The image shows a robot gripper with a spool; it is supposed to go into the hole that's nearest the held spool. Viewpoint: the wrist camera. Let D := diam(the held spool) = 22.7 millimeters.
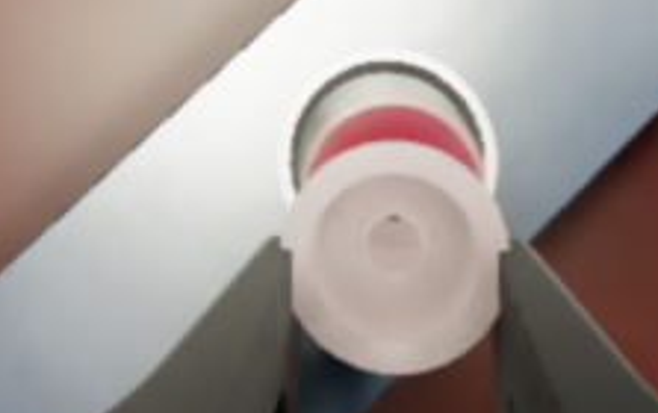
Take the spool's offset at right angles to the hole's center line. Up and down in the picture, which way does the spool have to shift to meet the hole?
Up
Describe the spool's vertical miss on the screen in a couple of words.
Too far down
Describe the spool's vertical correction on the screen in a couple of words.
Move it up
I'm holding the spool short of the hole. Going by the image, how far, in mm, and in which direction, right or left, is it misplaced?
0.7 mm, right
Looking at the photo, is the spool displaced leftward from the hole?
No
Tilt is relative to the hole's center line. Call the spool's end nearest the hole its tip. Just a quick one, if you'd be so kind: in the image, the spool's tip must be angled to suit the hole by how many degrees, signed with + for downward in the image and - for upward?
+16°
